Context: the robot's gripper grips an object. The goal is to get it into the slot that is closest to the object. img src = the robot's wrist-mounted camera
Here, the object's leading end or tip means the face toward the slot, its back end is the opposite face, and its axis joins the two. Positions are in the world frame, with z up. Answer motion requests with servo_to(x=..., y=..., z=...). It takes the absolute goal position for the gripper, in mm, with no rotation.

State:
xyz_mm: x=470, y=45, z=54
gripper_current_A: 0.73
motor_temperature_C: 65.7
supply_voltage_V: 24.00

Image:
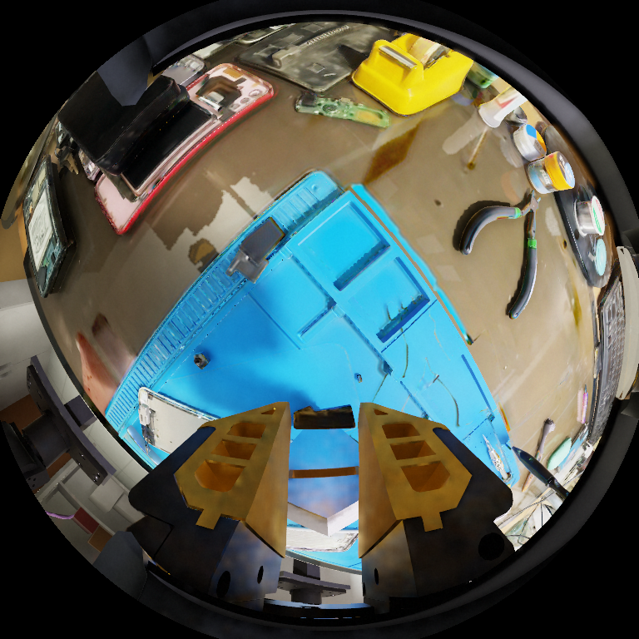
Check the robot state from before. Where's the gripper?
x=470, y=45, z=54

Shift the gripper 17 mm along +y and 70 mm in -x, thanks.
servo_to(x=400, y=62, z=54)
